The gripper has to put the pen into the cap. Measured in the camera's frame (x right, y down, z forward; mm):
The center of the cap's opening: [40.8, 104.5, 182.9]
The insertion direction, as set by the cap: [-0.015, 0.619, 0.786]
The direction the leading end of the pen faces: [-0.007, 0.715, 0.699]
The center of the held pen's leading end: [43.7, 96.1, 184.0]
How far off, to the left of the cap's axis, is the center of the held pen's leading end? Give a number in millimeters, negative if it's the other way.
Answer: -3
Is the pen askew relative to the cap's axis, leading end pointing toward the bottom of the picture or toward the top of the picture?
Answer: down
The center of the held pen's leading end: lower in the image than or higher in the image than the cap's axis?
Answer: higher
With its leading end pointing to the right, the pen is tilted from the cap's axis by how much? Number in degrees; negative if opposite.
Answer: 0
